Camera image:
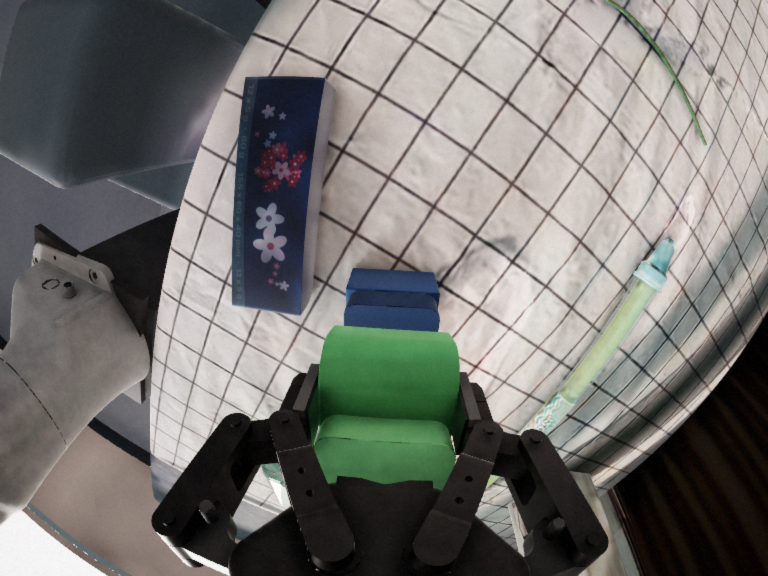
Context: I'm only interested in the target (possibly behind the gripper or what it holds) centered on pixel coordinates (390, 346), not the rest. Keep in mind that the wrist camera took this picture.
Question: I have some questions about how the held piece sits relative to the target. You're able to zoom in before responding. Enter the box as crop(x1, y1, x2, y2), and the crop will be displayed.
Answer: crop(250, 230, 540, 520)
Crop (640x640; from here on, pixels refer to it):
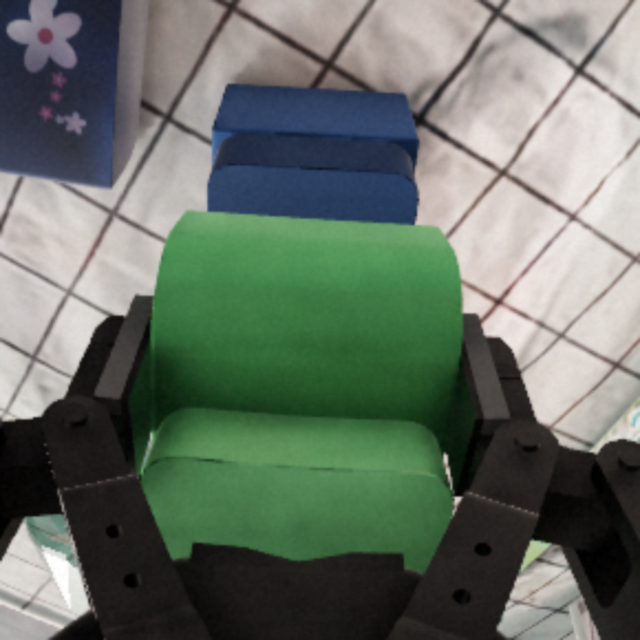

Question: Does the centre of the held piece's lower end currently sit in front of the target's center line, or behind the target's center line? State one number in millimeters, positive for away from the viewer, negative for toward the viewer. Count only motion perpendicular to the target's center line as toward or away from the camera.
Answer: -0.4

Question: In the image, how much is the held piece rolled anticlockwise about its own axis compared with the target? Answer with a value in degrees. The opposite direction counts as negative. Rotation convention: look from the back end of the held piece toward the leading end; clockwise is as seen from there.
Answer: 0

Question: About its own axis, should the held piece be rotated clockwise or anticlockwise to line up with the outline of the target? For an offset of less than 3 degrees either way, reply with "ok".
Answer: ok

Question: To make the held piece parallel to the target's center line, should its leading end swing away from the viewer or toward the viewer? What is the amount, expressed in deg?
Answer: Toward, 18 degrees

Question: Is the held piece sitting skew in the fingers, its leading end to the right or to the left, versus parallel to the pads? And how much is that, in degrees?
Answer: 0 degrees
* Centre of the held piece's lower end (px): (304, 337)
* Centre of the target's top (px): (308, 258)
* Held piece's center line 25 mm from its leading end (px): (302, 382)
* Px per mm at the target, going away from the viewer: 2.8
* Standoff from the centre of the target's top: 36.3 mm
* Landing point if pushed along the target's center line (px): (307, 256)
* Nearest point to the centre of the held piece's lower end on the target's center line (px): (306, 339)
